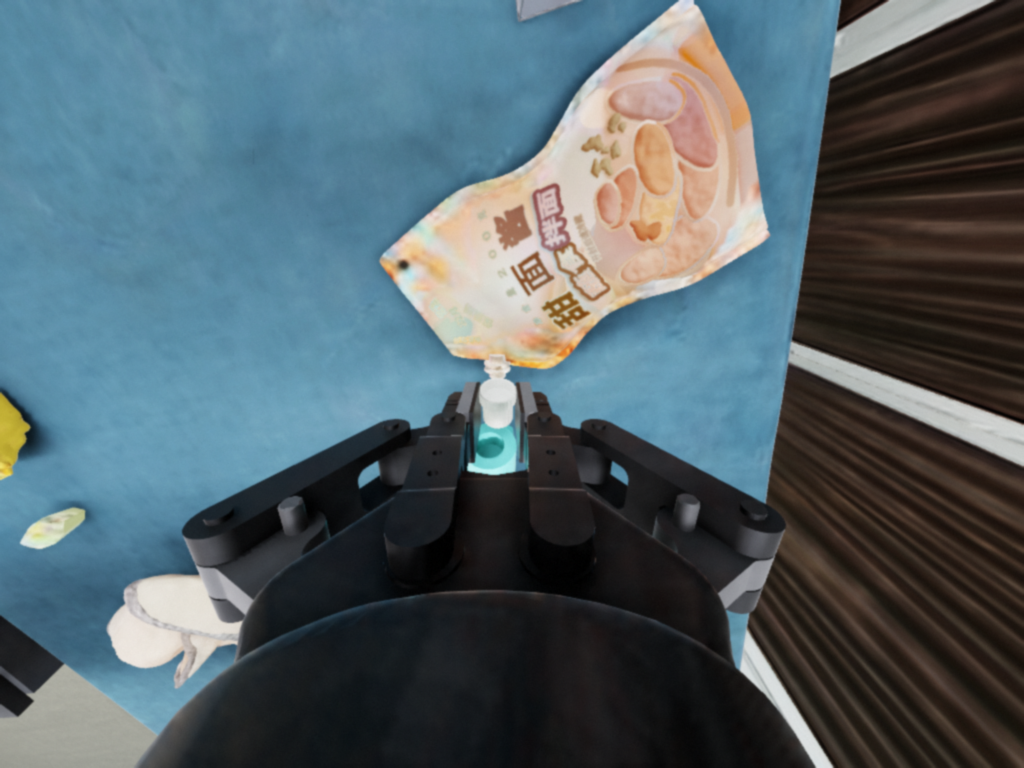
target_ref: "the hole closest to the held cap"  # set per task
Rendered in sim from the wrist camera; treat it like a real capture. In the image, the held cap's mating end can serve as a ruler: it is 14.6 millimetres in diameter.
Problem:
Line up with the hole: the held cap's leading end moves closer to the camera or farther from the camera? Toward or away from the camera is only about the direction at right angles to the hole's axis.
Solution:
closer
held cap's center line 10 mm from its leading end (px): (497, 403)
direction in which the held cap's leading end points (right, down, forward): [-0.02, 0.74, 0.67]
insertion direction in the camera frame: [-0.02, 0.67, 0.74]
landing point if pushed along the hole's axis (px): (498, 430)

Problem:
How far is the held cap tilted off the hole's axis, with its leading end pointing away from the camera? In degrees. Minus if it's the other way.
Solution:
-5

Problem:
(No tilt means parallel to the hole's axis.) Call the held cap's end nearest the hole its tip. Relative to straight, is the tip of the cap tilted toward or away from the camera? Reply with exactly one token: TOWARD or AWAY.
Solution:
TOWARD
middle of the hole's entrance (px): (489, 445)
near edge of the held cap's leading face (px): (498, 429)
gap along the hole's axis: 0.011 m
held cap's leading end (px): (498, 417)
